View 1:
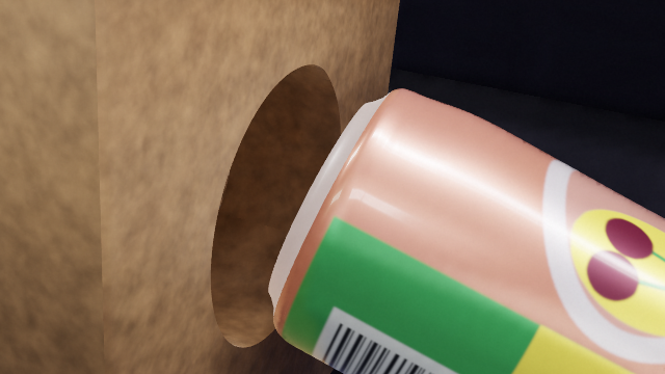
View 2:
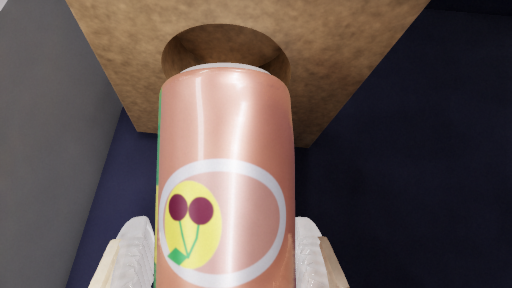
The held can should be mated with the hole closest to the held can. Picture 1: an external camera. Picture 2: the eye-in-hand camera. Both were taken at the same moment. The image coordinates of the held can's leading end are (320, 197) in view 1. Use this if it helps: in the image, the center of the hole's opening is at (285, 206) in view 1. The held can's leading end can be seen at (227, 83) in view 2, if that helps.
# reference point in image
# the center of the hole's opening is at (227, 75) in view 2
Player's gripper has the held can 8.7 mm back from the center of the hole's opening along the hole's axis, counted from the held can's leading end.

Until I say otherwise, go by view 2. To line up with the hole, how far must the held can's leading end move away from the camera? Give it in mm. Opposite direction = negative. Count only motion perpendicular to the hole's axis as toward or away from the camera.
4.6
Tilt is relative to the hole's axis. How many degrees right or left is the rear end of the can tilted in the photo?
5° right.
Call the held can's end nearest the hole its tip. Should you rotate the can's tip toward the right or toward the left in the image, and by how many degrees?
Toward the right, 5°
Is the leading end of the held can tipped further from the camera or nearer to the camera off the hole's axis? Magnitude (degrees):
17° nearer
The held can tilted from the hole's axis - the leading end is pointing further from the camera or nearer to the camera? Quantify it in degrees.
17° nearer
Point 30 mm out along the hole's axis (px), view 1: (401, 237)
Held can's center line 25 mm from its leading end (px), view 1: (413, 246)
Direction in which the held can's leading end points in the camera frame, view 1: [-0.88, -0.46, 0.11]
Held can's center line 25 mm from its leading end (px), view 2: (227, 130)
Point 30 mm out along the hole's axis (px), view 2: (222, 123)
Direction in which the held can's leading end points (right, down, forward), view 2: [-0.01, -0.99, 0.13]
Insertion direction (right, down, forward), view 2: [0.03, -0.90, 0.42]
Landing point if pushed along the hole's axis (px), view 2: (228, 70)
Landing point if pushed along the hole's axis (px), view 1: (287, 189)
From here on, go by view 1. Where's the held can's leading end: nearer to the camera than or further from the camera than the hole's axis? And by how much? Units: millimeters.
1.7 mm nearer
